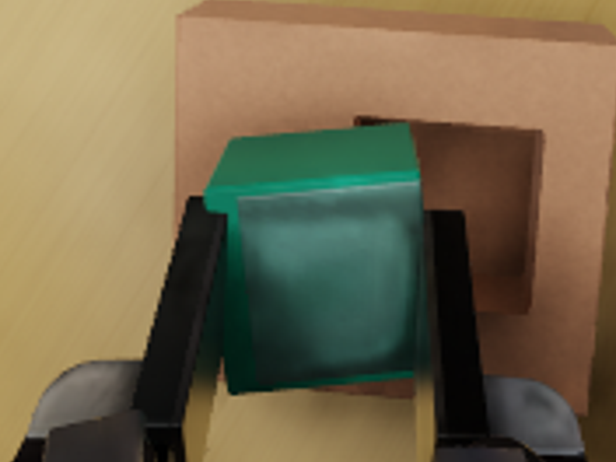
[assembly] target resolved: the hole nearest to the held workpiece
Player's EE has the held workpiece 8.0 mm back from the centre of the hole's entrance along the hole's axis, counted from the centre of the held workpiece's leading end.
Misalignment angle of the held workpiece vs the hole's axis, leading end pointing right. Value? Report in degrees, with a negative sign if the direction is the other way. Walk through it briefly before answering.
Leading end at [328, 218]
20 mm back along its center line: [323, 270]
If it were straight, that would be at [309, 270]
The difference has a component of 13.8 px right
At about 6.17 px/mm, that's 13.8 / 6.17 = 2.2 mm
Its back end leans asin(2.2 / 20) = 6° that way, so its leading end points left
Answer: -6
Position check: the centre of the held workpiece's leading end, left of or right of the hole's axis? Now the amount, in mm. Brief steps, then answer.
Leading end at [328, 218], hole at [442, 216]
Gap along the axis ≈ 8.0 mm
Pushed straight in, it lands at [334, 201]
Its miss has a component of 109.3 px left
Scale that way ≈ 5.14 px/mm
Offset = 109.3 / 5.14 = 21.3 mm
Answer: left, 21.3 mm
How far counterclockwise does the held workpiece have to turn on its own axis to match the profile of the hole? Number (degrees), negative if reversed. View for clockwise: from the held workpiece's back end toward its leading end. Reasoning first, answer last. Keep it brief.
Across its leading end, its midline runs from [238, 227] to [417, 211]
Matched to the hole, that would run from [237, 215] to [417, 221]
So it's rolled about 7° counterclockwise
Answer: -7
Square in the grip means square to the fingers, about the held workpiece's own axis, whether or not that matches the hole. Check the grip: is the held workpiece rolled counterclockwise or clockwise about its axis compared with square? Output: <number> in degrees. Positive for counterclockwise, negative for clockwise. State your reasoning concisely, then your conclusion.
Across its leading end, its midline runs from [238, 227] to [417, 211]
Square in the fingers, that would run from [237, 215] to [417, 222]
So it's rolled about 8° counterclockwise
Answer: 8
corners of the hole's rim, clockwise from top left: [352, 115], [546, 129], [530, 315], [343, 299]
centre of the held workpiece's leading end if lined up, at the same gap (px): [442, 234]
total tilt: 7°
